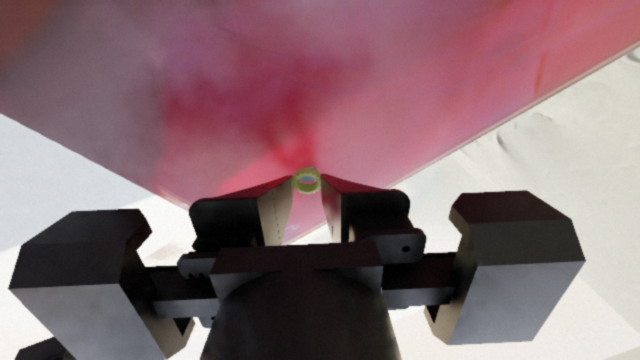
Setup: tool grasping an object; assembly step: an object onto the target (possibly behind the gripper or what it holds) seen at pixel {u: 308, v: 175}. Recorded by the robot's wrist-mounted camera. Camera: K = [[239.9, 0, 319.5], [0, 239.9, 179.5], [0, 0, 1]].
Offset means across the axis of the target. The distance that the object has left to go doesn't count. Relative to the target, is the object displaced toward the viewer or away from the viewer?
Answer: Toward the viewer
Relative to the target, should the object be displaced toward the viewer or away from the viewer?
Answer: Away from the viewer
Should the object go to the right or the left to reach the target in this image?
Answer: The right
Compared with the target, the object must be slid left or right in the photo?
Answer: Right
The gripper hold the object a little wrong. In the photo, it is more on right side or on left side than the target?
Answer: Left side
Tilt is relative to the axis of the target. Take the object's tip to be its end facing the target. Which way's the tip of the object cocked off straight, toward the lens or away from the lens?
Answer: Away
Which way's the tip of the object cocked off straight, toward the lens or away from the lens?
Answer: Away
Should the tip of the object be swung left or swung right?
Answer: It should be swung left.
